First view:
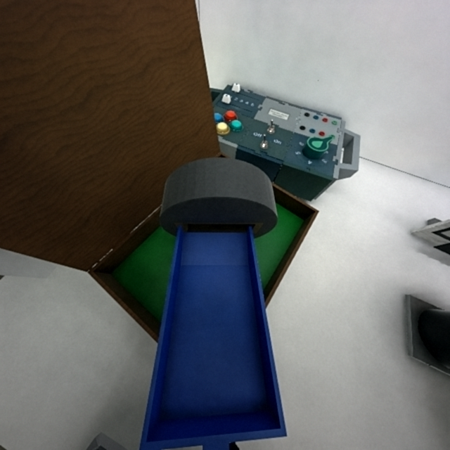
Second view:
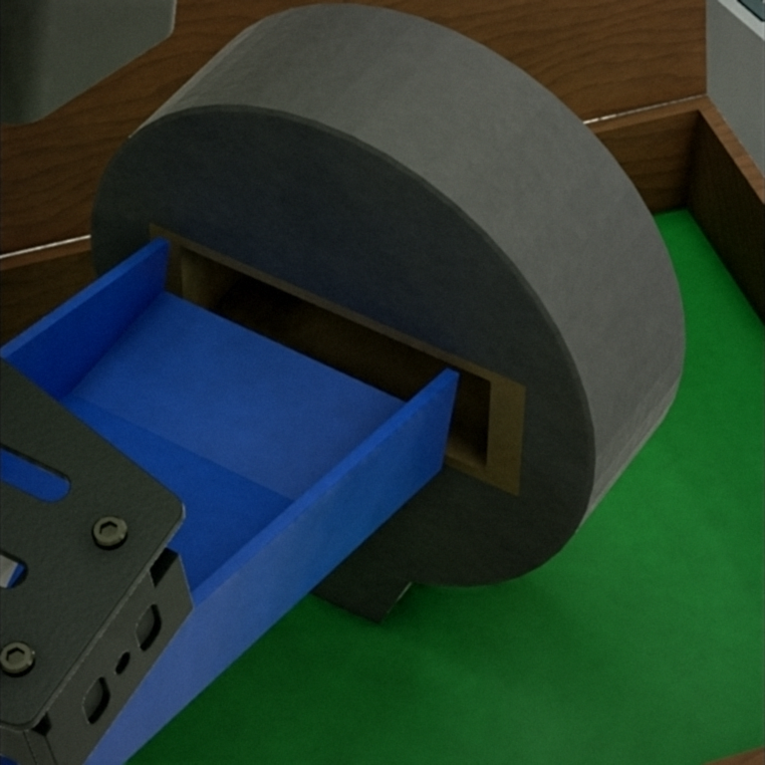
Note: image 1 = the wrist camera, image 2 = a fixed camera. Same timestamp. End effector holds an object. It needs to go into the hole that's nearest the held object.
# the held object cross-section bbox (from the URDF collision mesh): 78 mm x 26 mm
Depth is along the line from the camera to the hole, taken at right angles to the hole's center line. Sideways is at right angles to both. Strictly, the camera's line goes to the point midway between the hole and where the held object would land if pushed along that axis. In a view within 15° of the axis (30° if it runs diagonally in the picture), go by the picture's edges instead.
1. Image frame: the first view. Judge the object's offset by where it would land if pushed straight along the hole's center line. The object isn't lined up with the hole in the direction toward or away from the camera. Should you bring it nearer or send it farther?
Farther

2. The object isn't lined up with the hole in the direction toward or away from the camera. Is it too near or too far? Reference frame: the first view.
Too near

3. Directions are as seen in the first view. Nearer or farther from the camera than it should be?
nearer

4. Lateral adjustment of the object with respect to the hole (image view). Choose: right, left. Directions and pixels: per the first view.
Right

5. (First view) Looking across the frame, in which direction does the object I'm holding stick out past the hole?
To the left.

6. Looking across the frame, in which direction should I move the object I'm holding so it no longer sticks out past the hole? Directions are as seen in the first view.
To the right.

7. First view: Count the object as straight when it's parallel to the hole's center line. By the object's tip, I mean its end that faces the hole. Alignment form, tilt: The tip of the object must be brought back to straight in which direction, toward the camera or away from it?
The tip must be brought back 12.2° toward the camera.

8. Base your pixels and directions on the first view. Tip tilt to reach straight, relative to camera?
12.2° toward the camera.

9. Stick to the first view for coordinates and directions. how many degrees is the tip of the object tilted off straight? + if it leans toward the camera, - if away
-12.2°
